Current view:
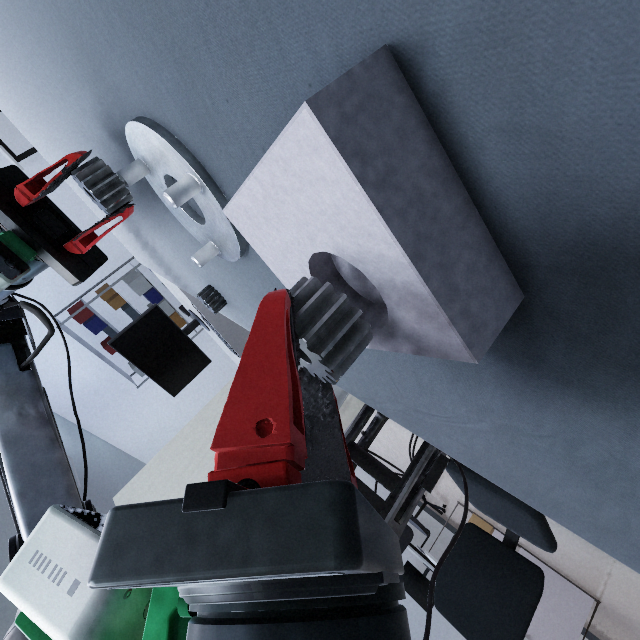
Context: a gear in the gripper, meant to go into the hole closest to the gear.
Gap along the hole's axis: 8.3 mm
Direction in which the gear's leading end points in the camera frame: [0.64, -0.70, 0.32]
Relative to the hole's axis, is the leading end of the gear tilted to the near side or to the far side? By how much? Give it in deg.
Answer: Near side, 1°
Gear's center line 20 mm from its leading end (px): (306,342)
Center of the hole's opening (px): (346,292)
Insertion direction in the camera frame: [0.65, -0.68, 0.33]
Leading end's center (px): (335,311)
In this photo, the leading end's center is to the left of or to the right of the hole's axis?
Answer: Right
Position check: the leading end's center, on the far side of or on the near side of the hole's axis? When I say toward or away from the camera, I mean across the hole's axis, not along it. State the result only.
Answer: Far side
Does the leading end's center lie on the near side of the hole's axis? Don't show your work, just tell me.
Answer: No
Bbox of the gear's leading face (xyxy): [300, 275, 373, 343]
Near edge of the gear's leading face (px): (349,296)
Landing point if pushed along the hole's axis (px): (346,299)
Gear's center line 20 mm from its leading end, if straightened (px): (305,342)
